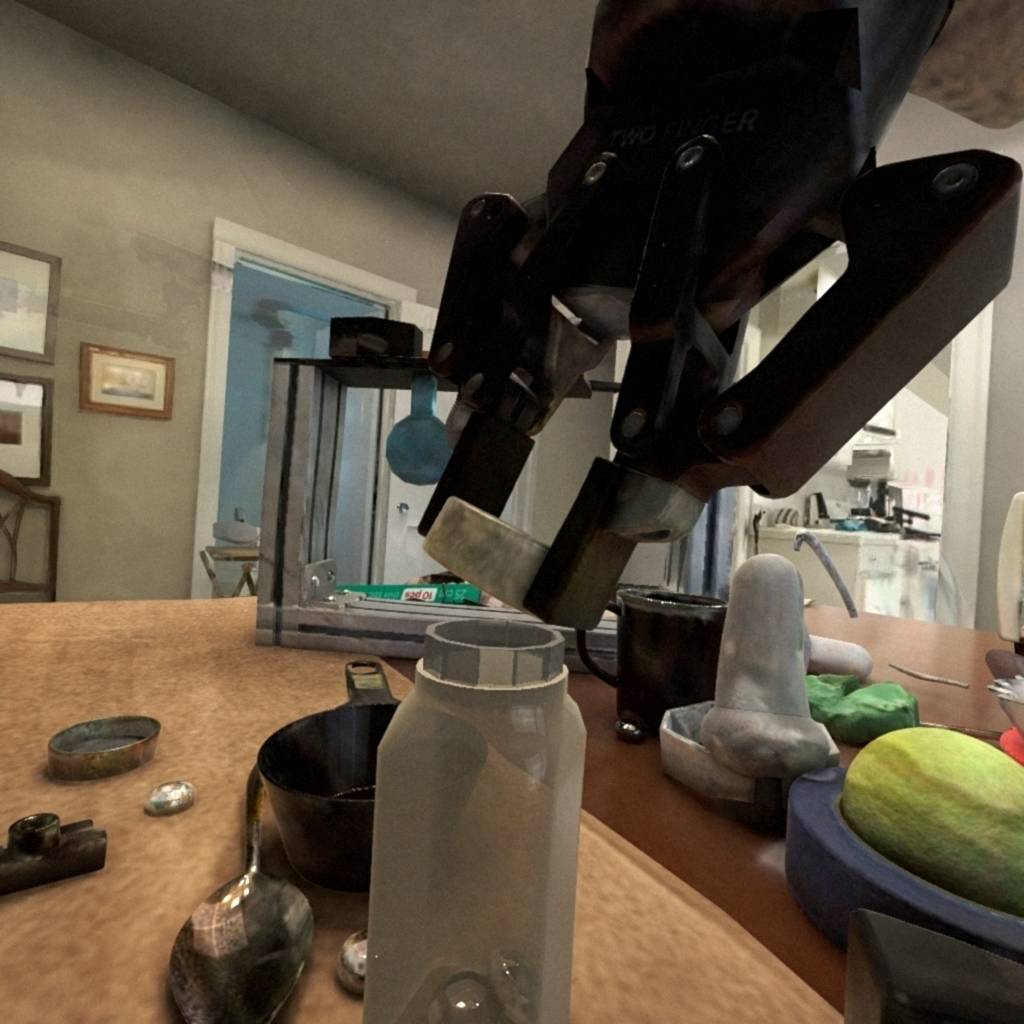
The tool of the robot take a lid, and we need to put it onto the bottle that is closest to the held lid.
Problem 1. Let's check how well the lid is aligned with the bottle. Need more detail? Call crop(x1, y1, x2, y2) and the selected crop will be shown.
crop(350, 350, 660, 660)
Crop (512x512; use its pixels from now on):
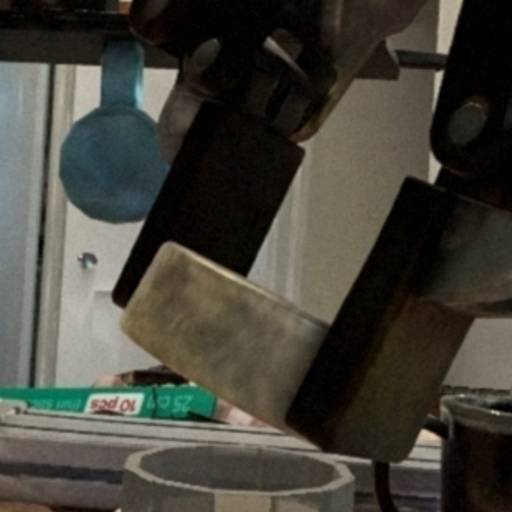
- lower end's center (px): [233, 389]
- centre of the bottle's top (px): [238, 465]
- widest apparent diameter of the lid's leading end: 269 px
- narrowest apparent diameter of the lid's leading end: 28 px
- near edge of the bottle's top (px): [237, 493]
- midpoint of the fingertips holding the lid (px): [244, 386]
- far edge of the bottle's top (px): [239, 443]
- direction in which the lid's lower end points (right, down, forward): [-0.49, 0.87, -0.03]
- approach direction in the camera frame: [-0.06, 1.00, -0.01]
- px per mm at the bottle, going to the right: 6.5
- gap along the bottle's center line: 12 mm
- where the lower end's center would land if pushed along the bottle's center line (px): [228, 464]

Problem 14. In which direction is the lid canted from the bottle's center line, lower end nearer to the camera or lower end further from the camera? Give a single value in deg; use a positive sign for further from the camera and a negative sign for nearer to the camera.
-1

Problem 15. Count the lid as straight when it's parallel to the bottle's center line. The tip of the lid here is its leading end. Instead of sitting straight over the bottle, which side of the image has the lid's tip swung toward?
Left
